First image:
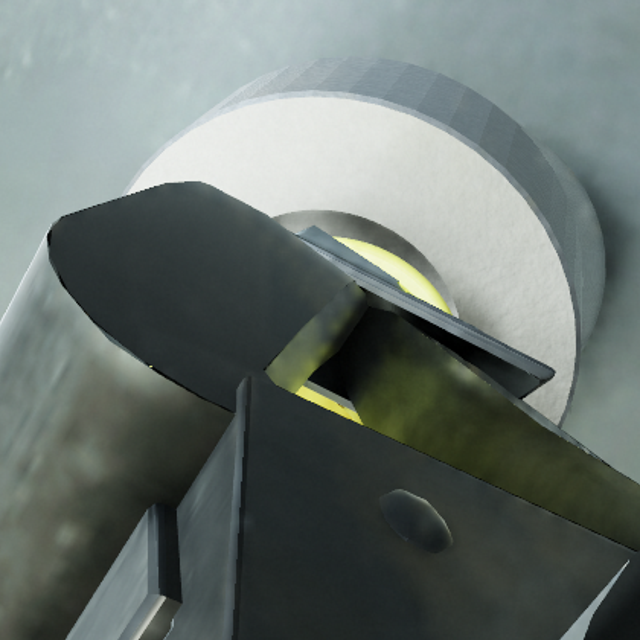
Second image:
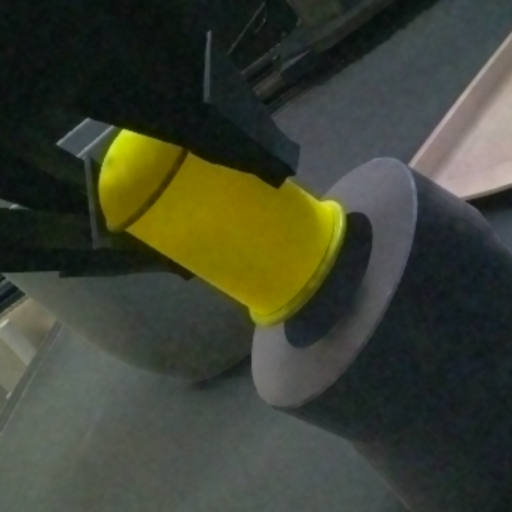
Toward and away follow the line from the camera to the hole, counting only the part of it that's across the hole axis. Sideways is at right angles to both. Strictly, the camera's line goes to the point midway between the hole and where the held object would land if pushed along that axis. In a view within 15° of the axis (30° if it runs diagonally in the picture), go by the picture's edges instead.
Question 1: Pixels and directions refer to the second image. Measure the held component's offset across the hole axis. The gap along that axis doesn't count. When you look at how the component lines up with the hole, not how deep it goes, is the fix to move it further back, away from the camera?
Yes

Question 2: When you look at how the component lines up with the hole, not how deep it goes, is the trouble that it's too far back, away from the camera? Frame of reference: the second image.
No

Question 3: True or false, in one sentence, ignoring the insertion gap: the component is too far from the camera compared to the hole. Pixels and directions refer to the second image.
False, it is not too far from the camera.

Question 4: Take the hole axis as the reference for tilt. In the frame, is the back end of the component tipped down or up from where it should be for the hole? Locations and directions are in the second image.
up

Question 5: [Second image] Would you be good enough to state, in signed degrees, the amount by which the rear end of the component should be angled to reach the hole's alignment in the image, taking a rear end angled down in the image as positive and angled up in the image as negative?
+6°

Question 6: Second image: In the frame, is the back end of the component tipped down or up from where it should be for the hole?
up
